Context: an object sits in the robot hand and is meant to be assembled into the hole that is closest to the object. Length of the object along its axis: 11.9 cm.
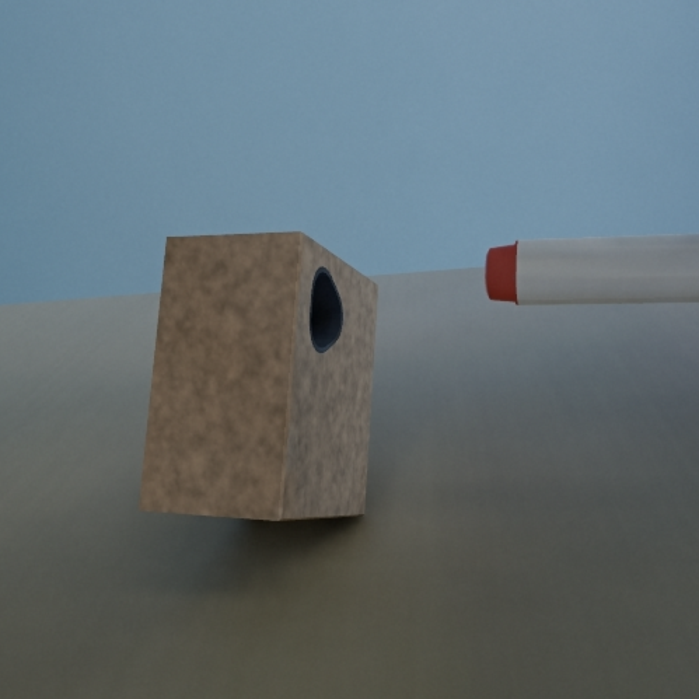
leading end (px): (488,275)
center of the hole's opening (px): (325,311)
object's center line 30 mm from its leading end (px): (651,271)
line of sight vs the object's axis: 81°
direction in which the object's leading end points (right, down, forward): [-0.97, 0.00, 0.26]
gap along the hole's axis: 32.2 mm
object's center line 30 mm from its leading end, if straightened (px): (651,271)
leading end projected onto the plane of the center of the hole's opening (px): (332,278)
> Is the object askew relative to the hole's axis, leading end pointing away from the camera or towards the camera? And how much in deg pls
towards, 3°
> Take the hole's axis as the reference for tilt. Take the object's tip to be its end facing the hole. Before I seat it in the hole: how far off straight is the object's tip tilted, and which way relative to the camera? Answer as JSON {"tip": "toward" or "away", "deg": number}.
{"tip": "toward", "deg": 3}
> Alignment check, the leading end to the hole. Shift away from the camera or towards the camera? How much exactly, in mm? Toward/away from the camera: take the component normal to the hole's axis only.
towards, 3.6 mm
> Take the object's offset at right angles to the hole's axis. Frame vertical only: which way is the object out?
Toward the top
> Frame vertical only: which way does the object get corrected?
Toward the bottom
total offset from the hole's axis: 7.5 mm
